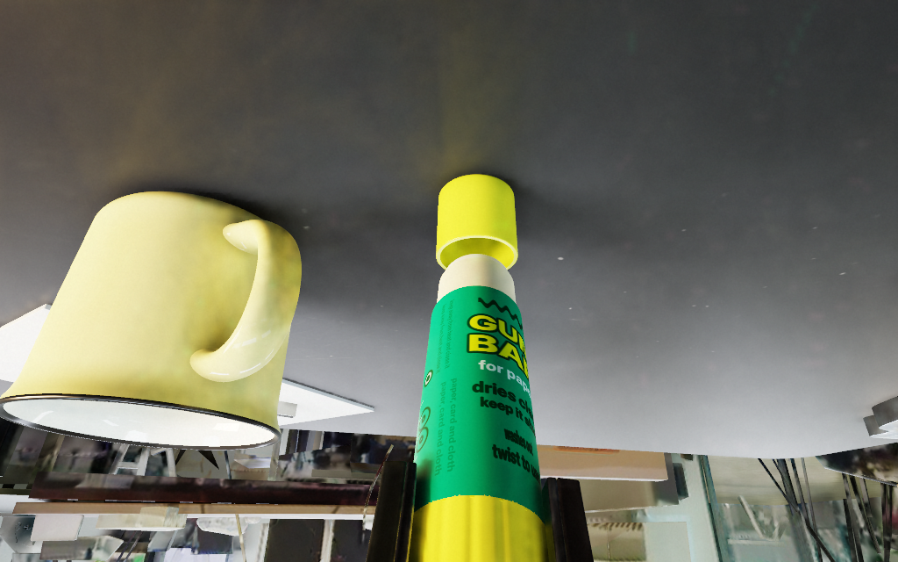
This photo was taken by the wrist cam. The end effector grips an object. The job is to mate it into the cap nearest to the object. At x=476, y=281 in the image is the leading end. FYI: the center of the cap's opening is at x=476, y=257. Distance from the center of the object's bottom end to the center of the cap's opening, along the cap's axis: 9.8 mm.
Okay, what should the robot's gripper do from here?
Tilt the object's rear end 27° away from the camera, pivoting on its leading end. Then slide it straight in.
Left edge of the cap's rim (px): x=439, y=258
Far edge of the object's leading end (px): x=476, y=308
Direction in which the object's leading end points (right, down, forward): [0.05, -0.57, 0.82]
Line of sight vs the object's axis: 35°
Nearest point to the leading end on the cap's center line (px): x=476, y=281
